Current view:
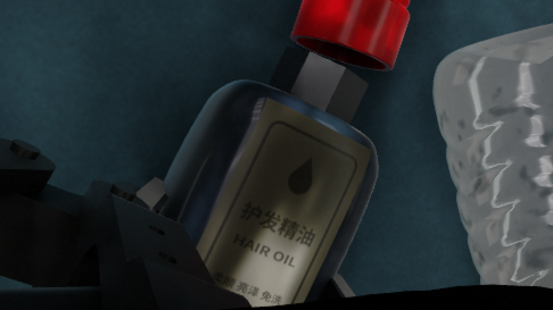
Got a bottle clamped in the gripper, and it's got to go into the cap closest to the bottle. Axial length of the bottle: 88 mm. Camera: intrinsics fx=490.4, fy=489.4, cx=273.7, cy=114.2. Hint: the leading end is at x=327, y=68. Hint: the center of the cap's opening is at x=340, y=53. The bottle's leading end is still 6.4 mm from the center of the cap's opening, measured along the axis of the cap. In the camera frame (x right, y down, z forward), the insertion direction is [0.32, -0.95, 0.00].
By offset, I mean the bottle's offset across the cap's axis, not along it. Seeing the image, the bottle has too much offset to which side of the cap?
The left
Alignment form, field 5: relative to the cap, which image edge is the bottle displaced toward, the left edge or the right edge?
Left edge
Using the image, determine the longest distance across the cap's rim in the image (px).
94 px
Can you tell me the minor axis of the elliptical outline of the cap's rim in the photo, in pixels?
15 px
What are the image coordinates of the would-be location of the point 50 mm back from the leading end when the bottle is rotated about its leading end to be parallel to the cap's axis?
x=270, y=238
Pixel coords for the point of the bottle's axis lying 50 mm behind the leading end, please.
x=248, y=231
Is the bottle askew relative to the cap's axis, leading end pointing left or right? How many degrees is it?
right, 7.1 degrees
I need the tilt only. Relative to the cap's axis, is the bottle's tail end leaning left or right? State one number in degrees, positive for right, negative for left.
-7.1
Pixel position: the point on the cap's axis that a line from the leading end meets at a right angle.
x=333, y=74
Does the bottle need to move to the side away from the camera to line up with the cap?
Yes
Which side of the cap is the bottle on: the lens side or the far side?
the lens side
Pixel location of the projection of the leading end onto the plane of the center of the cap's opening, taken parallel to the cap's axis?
x=334, y=46
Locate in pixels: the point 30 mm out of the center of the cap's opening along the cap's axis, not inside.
x=308, y=150
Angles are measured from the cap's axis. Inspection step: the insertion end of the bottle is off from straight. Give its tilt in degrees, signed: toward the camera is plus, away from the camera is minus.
-3.4°
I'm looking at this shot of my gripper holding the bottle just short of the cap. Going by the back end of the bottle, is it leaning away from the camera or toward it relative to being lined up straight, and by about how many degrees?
Toward the camera, 3.4°
